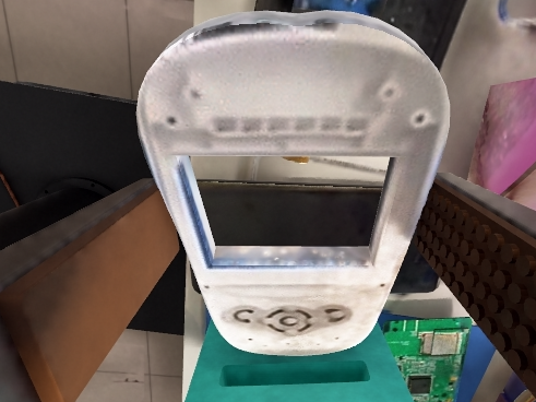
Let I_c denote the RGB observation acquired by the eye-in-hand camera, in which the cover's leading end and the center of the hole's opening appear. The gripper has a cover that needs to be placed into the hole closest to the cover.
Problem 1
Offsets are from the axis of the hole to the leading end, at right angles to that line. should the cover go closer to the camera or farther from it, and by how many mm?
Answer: closer to the camera, 7 mm
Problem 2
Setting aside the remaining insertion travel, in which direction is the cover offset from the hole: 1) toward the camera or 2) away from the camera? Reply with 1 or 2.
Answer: 2
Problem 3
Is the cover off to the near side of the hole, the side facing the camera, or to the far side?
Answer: far
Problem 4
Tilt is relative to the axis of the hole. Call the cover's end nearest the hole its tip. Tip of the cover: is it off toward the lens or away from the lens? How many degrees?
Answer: Away from the lens, 24°
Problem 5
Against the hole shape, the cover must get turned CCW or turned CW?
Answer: CCW
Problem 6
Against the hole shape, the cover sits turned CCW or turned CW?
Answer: CW
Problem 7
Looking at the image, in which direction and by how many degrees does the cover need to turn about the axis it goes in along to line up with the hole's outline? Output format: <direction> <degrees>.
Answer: counterclockwise 2
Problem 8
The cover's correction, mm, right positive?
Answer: -1 mm
